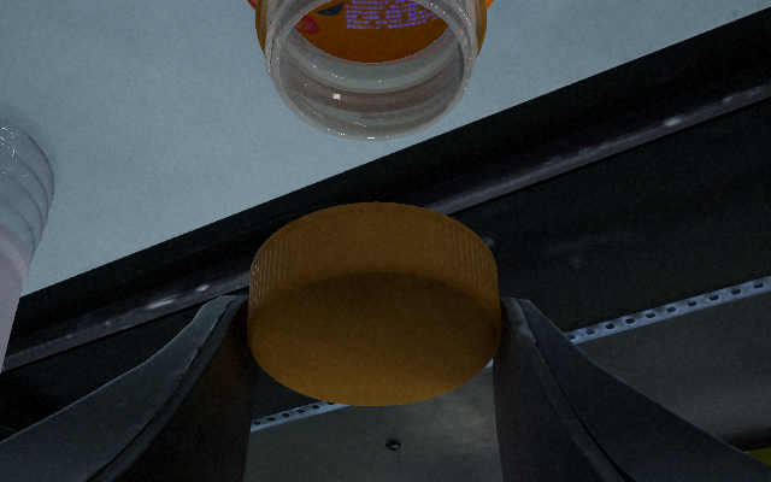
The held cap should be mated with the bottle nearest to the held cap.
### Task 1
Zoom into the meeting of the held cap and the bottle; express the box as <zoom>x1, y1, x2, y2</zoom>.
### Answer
<zoom>210, 0, 680, 470</zoom>
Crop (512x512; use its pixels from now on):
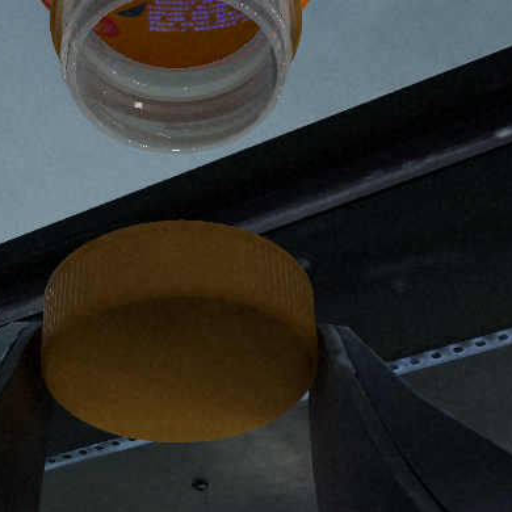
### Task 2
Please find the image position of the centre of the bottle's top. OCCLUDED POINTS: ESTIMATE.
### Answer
(176, 78)
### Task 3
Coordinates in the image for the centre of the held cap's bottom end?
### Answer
(179, 309)
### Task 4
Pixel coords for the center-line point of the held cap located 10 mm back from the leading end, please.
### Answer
(179, 366)
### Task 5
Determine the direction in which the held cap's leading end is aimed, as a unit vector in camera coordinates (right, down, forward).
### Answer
[-0.02, -0.77, 0.64]
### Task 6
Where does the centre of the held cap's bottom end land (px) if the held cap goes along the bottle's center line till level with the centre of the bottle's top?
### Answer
(178, 163)
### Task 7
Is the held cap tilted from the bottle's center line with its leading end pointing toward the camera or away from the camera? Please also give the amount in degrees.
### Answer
Away, 2 degrees
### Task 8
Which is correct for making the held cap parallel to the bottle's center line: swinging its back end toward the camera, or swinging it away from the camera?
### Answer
Away
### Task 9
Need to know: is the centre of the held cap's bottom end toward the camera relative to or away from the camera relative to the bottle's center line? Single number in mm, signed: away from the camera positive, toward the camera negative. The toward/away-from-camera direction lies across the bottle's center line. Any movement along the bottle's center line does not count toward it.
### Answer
18.7
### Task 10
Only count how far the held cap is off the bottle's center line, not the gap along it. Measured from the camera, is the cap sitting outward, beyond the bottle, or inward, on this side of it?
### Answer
Outward
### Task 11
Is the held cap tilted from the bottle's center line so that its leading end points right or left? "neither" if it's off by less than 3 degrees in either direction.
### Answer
neither
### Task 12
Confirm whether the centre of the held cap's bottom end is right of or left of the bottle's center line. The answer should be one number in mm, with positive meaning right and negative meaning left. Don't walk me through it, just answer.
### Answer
0.4
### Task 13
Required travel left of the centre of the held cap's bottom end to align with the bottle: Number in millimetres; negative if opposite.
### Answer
0.4
